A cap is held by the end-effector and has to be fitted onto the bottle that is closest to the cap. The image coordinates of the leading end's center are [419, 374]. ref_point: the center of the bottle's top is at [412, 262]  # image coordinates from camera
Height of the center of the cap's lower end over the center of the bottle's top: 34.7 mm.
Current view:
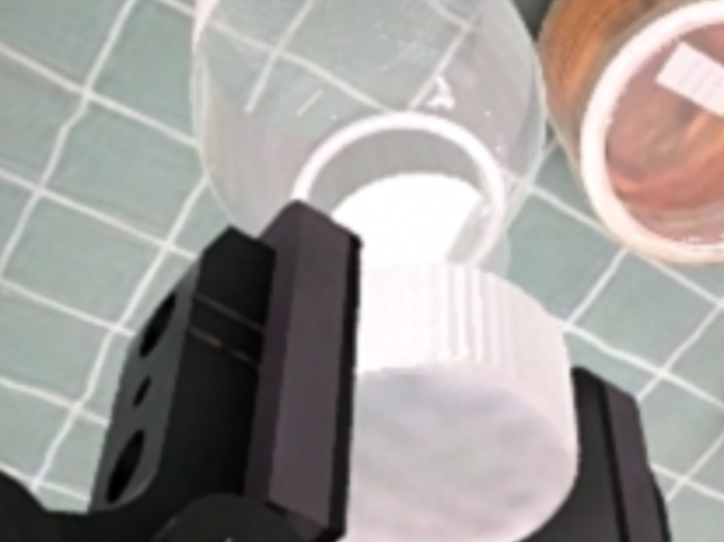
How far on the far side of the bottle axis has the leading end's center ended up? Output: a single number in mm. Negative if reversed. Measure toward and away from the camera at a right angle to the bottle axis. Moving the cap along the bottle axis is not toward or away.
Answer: -8
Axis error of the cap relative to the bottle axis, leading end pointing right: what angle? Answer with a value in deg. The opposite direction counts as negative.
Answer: 9
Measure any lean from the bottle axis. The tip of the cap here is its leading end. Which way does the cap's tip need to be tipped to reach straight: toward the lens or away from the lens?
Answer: Away from the lens, by 7°.
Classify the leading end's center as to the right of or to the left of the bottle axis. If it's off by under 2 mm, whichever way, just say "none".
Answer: Left
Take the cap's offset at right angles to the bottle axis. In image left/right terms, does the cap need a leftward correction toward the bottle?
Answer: No
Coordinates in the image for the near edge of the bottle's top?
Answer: [389, 176]
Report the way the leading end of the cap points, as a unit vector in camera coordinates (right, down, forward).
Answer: [0.03, -0.74, 0.68]
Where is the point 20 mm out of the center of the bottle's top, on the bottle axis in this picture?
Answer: [436, 349]
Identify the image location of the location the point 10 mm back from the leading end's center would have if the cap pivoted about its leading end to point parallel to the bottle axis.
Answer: [434, 436]
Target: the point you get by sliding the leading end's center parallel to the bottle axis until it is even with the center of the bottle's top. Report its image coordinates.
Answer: [379, 213]
